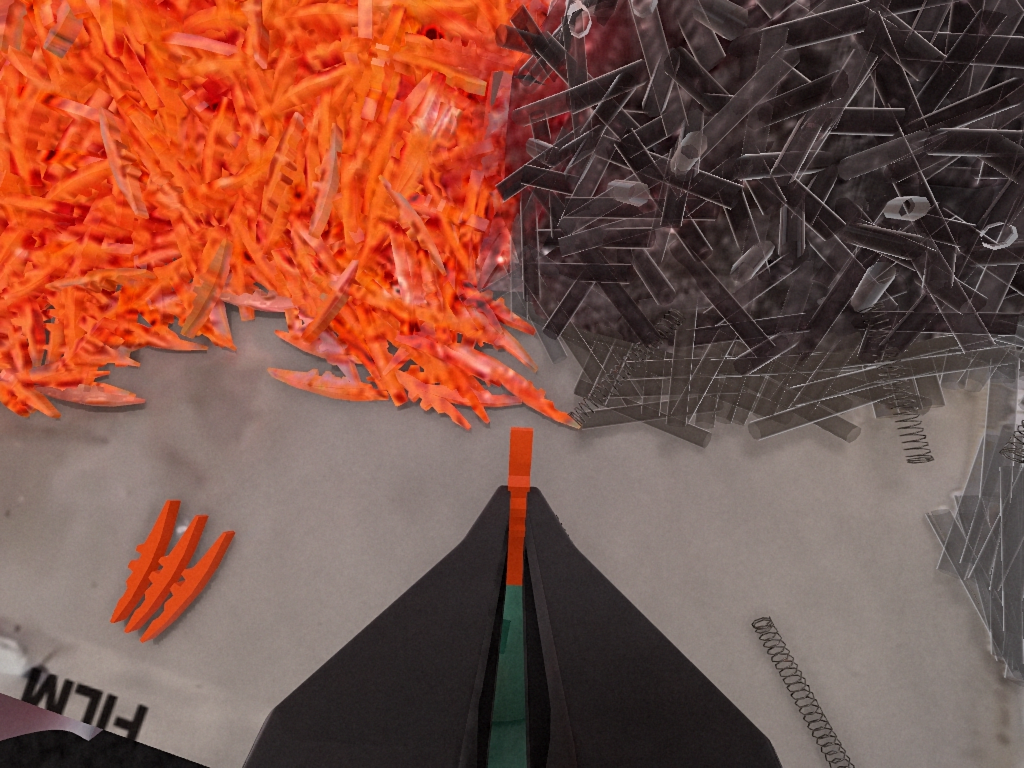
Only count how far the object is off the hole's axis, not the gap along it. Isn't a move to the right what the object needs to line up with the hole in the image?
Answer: No
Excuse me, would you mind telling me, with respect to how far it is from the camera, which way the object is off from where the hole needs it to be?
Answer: Too far from the camera
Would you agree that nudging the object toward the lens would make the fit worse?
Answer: No
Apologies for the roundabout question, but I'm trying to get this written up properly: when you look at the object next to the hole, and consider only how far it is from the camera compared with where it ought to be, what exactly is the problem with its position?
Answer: It's too far from the camera
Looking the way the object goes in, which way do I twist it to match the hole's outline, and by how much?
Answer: Clockwise, 8.3°
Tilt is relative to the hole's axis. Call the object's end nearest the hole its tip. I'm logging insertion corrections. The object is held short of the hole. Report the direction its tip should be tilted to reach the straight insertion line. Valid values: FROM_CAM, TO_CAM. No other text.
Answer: TO_CAM
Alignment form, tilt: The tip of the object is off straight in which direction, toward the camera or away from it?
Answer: The tip is off straight by 7.0° away from the camera.
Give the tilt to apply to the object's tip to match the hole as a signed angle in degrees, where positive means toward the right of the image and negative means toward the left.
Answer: -4.8°
